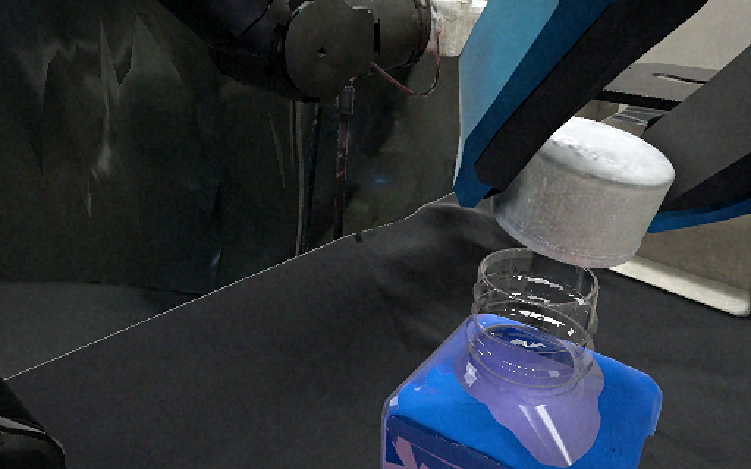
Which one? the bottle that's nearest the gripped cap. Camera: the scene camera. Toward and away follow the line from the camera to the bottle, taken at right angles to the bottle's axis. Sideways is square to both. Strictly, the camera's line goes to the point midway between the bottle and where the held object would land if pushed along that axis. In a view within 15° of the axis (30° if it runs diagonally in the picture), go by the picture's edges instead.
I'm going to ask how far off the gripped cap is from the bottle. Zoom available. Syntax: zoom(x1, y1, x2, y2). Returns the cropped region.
zoom(440, 110, 740, 410)
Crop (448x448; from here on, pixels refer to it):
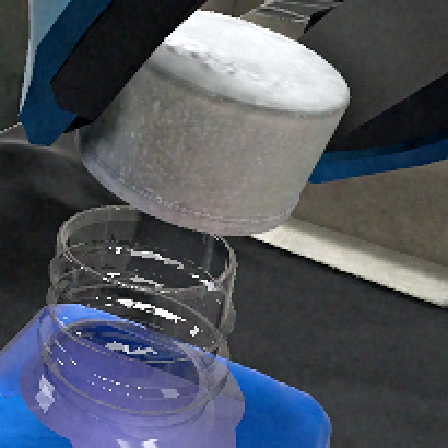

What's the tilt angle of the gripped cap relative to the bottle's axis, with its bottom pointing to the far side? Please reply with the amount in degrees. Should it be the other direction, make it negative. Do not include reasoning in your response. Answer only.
5

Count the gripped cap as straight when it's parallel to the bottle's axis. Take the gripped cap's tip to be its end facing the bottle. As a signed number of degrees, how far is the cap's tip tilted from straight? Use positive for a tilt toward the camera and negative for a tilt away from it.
-5°

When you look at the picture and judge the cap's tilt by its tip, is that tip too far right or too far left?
The tip is too far left.

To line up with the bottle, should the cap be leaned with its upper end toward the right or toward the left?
Its upper end should be leaned toward the left.

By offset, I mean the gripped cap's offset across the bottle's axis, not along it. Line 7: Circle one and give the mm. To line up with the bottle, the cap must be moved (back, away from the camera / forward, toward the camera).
Forward, toward the camera, 2.0 mm

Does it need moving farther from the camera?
No.
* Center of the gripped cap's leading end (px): (180, 165)
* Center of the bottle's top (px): (145, 243)
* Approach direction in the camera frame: [-0.01, 0.89, 0.46]
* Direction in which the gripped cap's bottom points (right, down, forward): [-0.15, 0.80, 0.59]
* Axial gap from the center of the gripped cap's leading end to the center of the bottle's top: 16.8 mm
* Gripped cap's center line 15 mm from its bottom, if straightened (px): (196, 90)
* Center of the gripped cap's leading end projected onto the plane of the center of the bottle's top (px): (165, 242)
